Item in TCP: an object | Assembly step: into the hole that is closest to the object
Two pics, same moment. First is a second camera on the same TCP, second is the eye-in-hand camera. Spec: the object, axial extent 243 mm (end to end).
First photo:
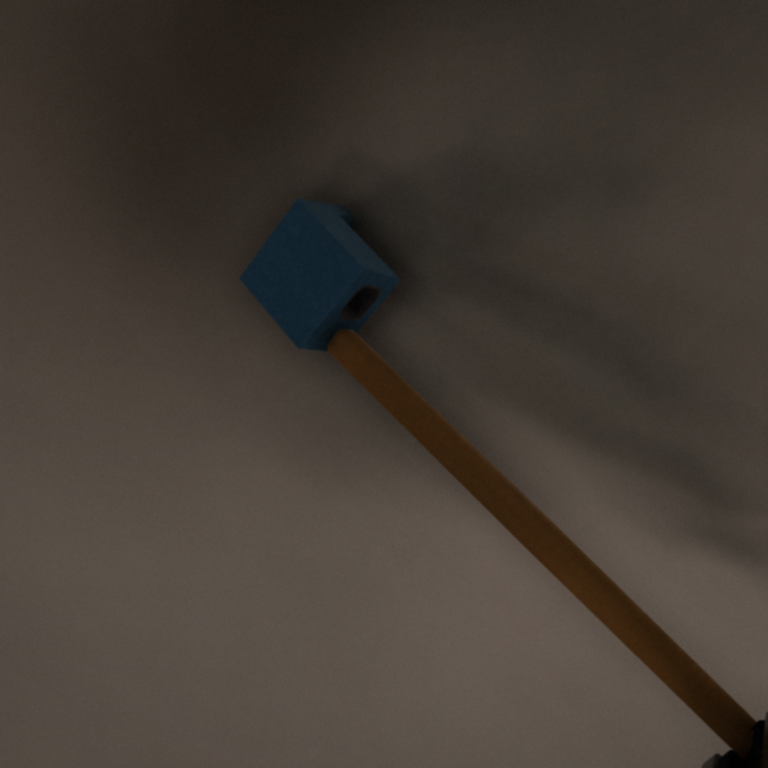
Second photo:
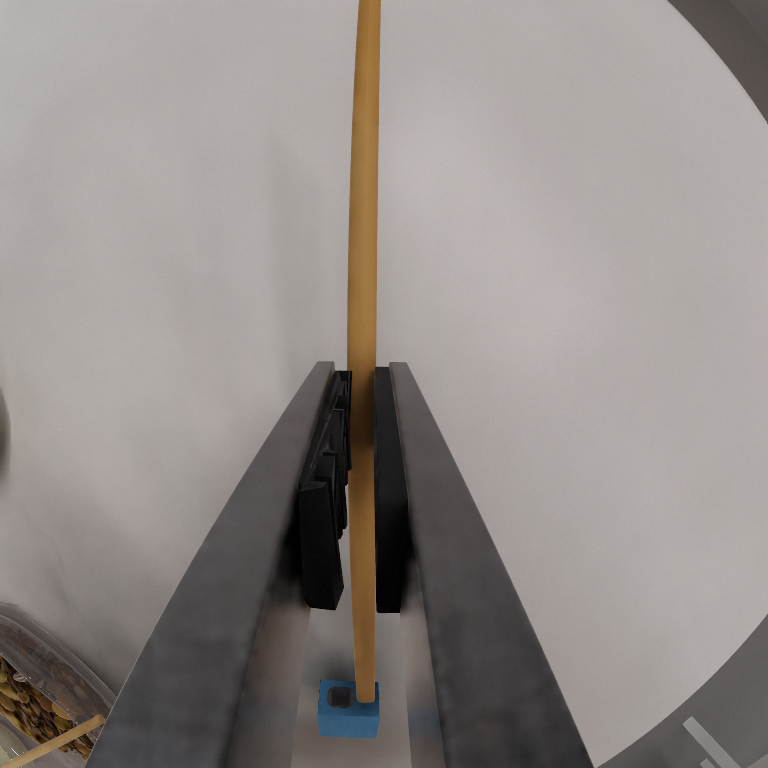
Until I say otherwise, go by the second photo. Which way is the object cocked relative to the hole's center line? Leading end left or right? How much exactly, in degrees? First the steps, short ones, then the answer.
Leading end at (365, 696)
50 mm back along its center line: (363, 620)
If it were straight, that would be at (374, 624)
The difference has a component of 10.4 px left
At about 3.28 px/mm, that's 10.4 / 3.28 = 3.2 mm
Its back end leans asin(3.2 / 50) = 4° that way, so its leading end points right
=> Right, 4°
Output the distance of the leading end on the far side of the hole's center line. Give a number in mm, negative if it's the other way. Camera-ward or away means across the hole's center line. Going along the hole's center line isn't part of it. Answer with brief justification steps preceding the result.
The second photo: leading end at (365, 696), hole at (340, 697)
The first photo: leading end at (338, 338), hole at (360, 303)
Let g be the gap along the axis, d the offset away from the second photo's camera, and s the offset to the right in the second photo
s ≈ 9.7 mm
In the second photo it looks 0.4 mm out along the axis: 0.46 g + 0.89 d - 0.05 s = 0.4
In the first photo it looks 2.5 mm out along the axis: 0.9 g + 0.42 d + 0.12 s = 2.5
Solving: g = 1.3 mm, d = 0.3 mm
=> 0.3
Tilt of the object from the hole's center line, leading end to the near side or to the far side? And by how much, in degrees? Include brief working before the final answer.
Leading end at (365, 696)
50 mm back along its center line: (363, 620)
If it were straight, that would be at (374, 624)
The difference has a component of 3.8 px to the far side
At about 2.42 px/mm, that's 3.8 / 2.42 = 1.6 mm
Its back end leans asin(1.6 / 50) = 2° that way, so its leading end points to the near side
=> Near side, 2°
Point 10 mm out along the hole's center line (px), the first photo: (388, 333)
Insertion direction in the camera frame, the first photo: [-0.62, -0.71, 0.34]
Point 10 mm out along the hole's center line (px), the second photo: (340, 685)
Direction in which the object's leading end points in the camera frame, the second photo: [-0.02, 0.96, 0.26]
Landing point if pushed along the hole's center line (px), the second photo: (365, 698)
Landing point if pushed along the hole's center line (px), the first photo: (334, 334)
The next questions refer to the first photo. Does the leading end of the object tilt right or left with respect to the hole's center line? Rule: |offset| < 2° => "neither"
Left
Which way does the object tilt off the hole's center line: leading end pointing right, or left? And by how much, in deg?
Left, 4°
